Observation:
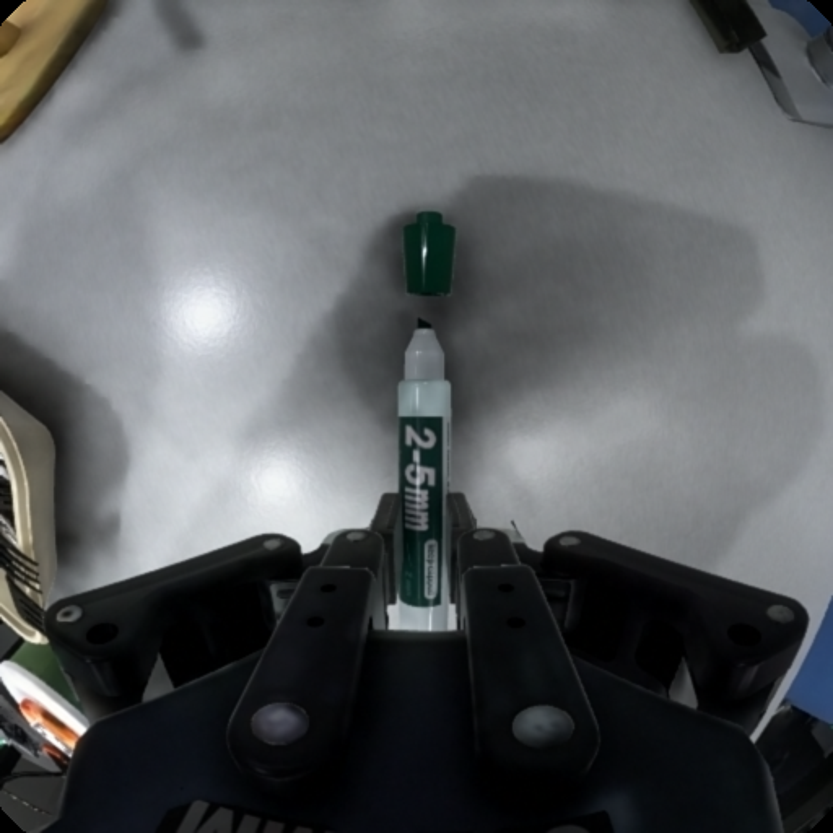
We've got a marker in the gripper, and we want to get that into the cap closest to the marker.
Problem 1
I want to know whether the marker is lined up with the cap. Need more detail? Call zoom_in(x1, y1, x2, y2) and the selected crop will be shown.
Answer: zoom_in(320, 240, 490, 410)
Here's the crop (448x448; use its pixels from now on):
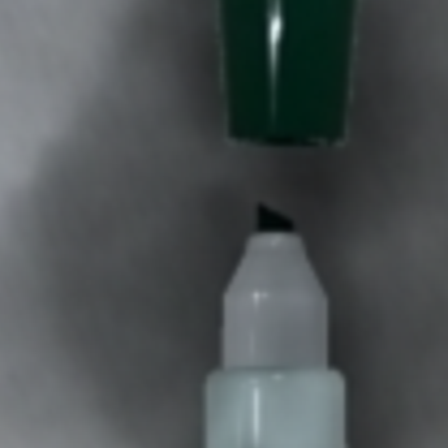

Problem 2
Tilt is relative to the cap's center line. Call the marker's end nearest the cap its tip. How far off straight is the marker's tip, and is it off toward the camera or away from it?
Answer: 14°, away from the camera

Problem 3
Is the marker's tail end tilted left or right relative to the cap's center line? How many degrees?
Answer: Right, 1°
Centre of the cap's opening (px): [286, 142]
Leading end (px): [268, 203]
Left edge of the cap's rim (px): [233, 142]
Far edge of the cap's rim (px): [286, 144]
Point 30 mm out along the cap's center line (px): [284, 373]
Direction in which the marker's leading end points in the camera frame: [0.00, -1.00, -0.01]
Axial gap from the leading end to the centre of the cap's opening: 0.8 cm
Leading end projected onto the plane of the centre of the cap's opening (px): [268, 142]
